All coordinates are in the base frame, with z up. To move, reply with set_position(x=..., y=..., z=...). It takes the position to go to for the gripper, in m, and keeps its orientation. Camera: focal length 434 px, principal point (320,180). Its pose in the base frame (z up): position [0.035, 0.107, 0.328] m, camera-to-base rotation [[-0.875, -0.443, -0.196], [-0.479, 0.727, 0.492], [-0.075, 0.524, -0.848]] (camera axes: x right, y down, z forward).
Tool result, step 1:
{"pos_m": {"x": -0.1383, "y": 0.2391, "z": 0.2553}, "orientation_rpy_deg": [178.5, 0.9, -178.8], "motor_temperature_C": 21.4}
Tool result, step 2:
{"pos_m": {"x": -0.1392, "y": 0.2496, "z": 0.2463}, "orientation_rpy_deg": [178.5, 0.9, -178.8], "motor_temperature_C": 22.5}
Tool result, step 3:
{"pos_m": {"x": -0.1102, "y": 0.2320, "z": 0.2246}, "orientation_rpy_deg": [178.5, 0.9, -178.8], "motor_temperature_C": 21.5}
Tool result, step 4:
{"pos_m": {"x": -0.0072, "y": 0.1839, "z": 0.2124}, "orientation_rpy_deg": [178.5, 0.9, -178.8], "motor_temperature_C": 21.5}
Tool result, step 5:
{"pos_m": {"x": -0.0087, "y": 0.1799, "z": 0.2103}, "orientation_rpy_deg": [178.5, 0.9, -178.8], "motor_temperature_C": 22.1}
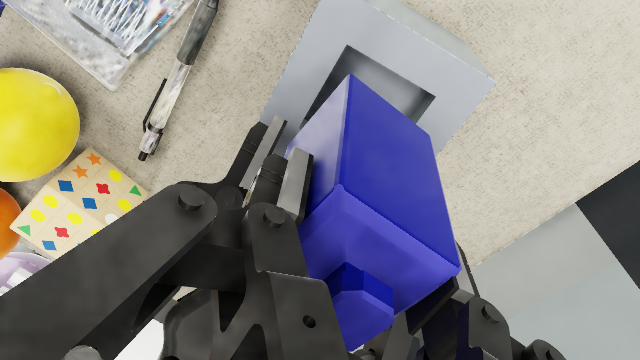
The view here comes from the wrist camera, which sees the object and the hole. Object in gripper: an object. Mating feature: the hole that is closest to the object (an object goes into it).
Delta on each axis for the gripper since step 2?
{"x": 0.1305, "y": -0.0697, "z": -0.0360}
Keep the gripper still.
set_position(x=-0.0087, y=0.1799, z=0.2103)
